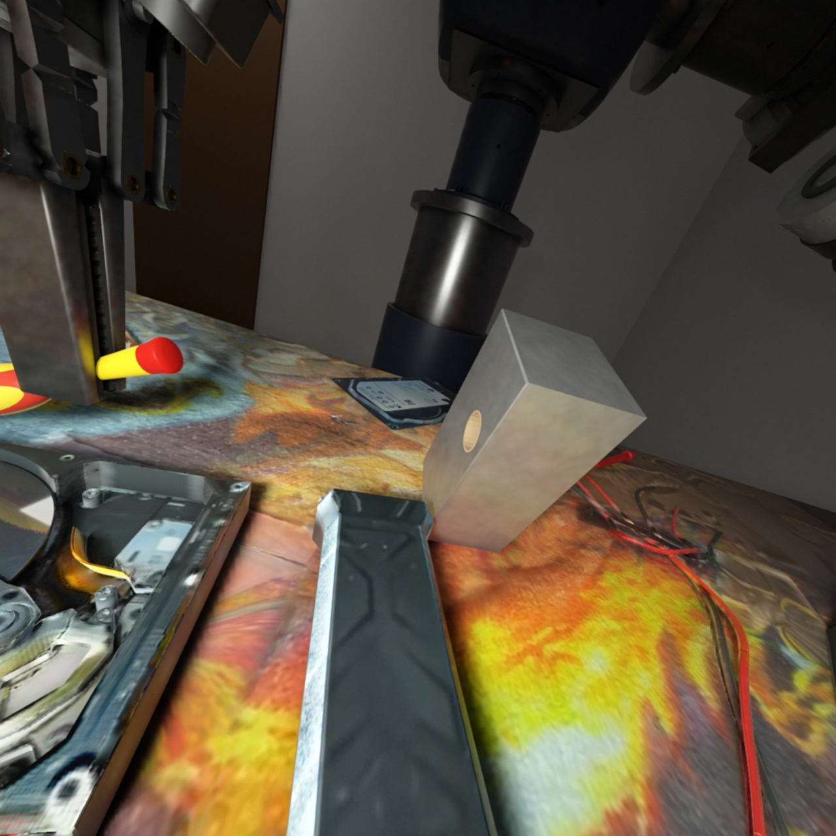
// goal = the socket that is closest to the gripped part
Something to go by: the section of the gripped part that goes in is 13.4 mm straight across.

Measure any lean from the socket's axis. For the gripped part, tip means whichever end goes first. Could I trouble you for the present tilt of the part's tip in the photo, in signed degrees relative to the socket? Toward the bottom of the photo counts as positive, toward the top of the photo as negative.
-25°

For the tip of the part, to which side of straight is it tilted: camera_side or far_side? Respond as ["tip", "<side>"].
["tip", "camera_side"]
